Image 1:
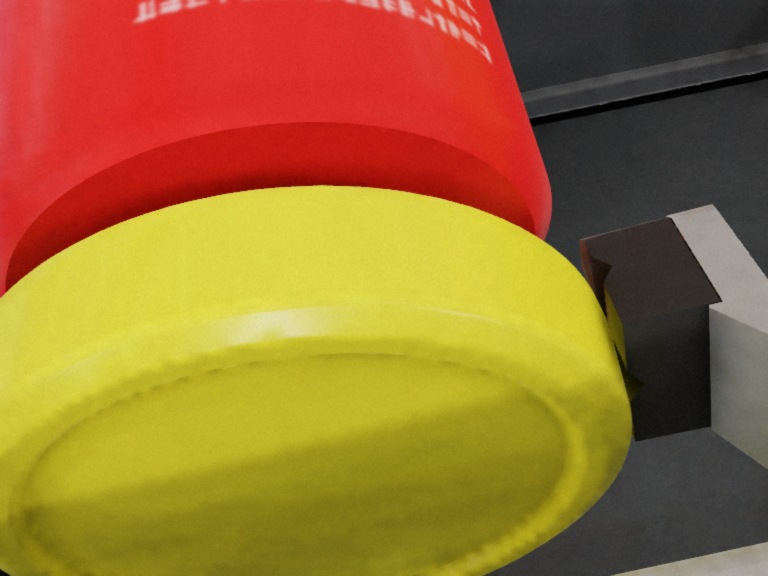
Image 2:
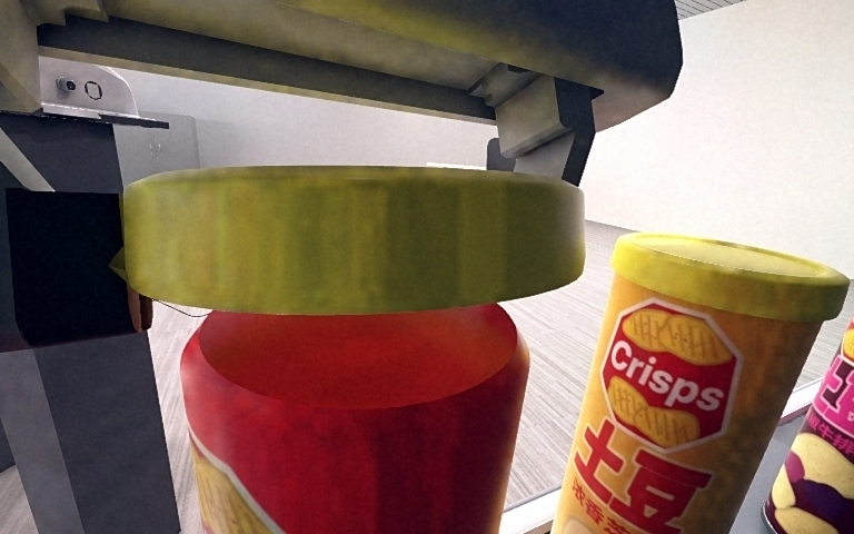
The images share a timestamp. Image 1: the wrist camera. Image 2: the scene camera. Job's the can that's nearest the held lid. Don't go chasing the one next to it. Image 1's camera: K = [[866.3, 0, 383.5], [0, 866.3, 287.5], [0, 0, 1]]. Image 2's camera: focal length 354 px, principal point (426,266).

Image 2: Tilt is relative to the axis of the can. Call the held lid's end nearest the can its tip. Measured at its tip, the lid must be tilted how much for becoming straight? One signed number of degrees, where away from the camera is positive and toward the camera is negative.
+8°
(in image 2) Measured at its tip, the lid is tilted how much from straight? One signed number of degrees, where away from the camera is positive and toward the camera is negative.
-8°
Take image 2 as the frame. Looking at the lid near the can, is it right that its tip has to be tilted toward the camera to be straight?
No
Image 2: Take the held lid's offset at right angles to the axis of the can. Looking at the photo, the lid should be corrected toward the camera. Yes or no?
No
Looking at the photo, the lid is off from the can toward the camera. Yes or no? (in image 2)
Yes
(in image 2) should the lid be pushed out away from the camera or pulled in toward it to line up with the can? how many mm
pushed out away from the camera, 4.3 mm
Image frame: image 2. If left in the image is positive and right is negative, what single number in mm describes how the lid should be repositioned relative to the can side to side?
+0.9 mm
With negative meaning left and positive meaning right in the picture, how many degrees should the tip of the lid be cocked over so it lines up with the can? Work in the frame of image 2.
-3°
